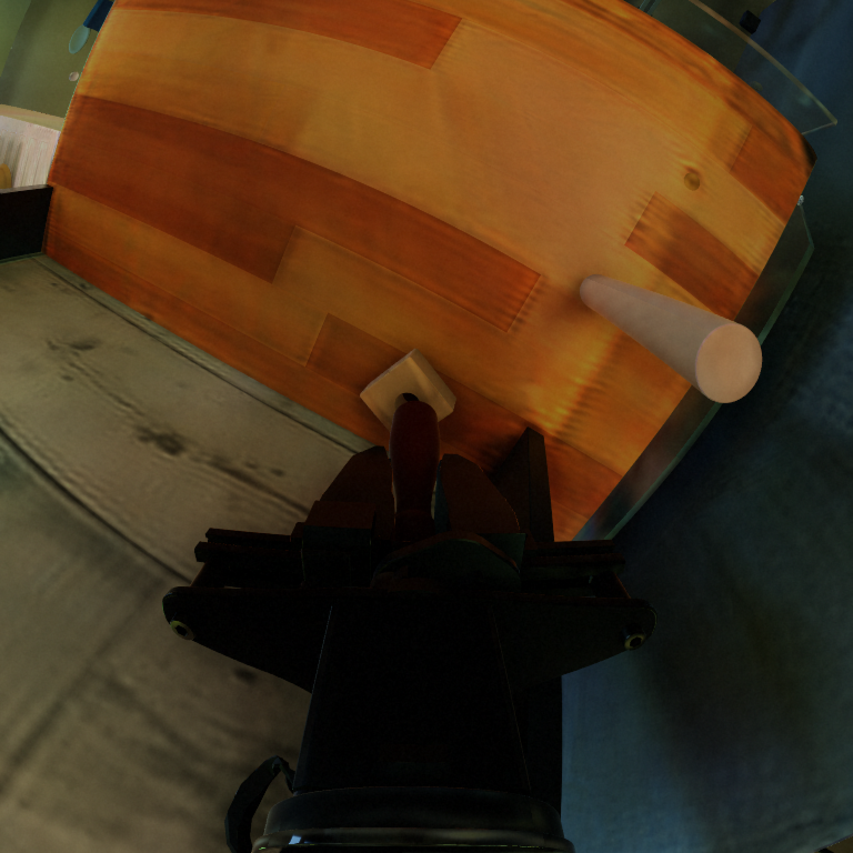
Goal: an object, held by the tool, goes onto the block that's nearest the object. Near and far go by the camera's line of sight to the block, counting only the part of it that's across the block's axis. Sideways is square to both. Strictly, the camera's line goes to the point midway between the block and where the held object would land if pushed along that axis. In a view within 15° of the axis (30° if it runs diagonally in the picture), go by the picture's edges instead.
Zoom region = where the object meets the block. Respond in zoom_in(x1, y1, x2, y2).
zoom_in(330, 340, 560, 570)
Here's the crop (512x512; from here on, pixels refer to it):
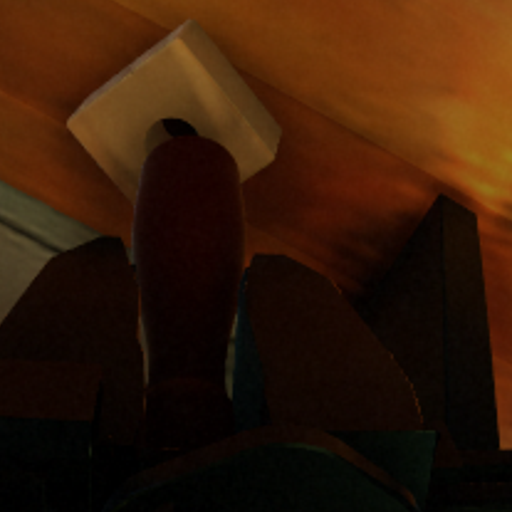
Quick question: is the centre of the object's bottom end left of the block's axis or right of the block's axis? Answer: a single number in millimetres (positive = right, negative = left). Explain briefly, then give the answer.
Leading end at [190, 175], block at [168, 141]
Gap along the axis ≈ 16.2 mm
Pushed straight on, it lands at [205, 142]
Its miss has a component of 33.5 px right
Scale that way ≈ 5.25 px/mm
Offset = 33.5 / 5.25 = 6.4 mm
Answer: 6.4
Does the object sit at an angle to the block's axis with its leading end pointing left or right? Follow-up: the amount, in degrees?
13° left
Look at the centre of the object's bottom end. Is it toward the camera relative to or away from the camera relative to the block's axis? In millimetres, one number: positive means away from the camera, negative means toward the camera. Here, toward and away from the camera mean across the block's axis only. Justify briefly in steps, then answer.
Leading end at [190, 175], block at [168, 141]
Gap along the axis ≈ 16.2 mm
Pushed straight on, it lands at [205, 142]
Its miss has a component of 15.5 px toward the camera
Scale that way ≈ 4.84 px/mm
Offset = 15.5 / 4.84 = 3.2 mm
Answer: -3.2
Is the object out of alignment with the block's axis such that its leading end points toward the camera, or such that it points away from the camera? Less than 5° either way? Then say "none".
Toward
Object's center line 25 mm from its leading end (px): [188, 268]
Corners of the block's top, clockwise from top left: [62, 123], [177, 35], [276, 160], [159, 239]
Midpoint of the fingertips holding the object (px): [187, 331]
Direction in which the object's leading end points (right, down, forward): [-0.01, -0.59, 0.81]
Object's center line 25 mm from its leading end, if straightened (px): [161, 237]
